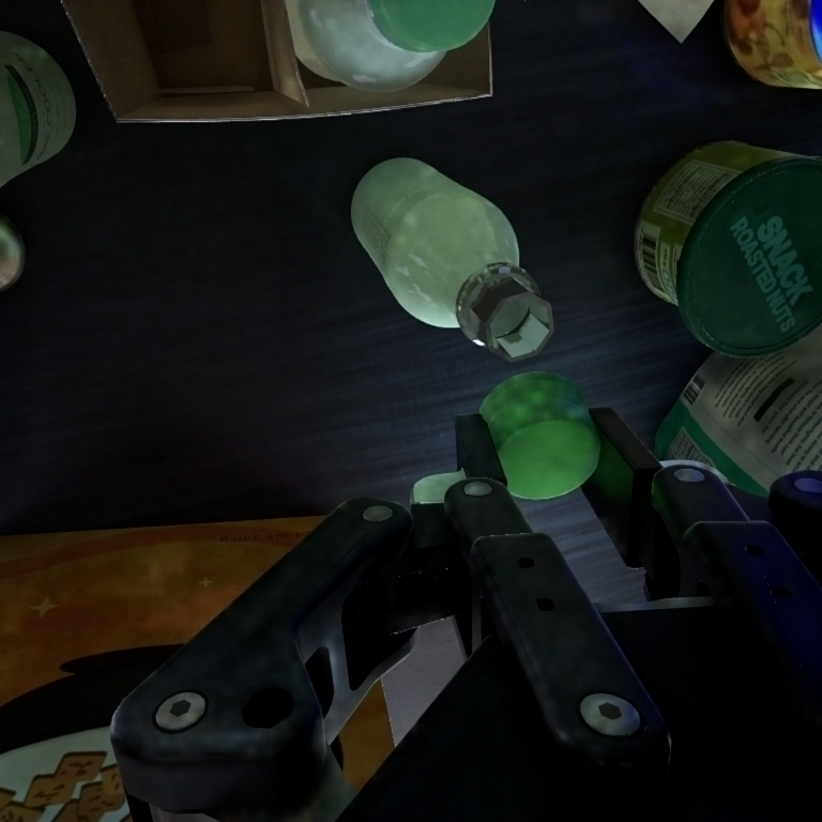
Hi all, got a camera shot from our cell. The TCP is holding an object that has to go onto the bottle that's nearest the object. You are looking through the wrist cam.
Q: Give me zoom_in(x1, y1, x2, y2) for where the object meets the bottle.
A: zoom_in(380, 230, 690, 540)
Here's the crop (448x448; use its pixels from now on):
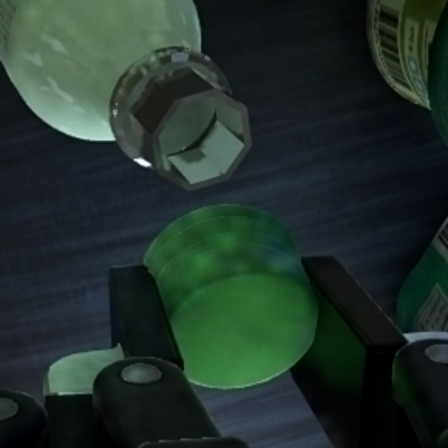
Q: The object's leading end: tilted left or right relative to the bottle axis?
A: Right
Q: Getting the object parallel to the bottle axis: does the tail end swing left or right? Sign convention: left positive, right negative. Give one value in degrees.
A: -9
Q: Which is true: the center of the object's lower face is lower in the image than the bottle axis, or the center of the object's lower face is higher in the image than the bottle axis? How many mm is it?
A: 10.1 mm lower
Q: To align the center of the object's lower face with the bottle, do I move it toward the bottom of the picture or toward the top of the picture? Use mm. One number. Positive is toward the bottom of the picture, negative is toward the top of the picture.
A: -10.1
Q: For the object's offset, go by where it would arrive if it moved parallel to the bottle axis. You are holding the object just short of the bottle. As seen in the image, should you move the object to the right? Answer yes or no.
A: Yes
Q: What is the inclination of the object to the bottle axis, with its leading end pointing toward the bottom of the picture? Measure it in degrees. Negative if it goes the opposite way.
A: -11
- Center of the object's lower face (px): (216, 261)
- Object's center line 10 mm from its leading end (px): (228, 300)
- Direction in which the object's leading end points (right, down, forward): [-0.07, -0.62, 0.78]
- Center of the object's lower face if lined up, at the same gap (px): (264, 202)
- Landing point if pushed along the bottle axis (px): (161, 193)
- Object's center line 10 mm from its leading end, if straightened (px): (239, 289)
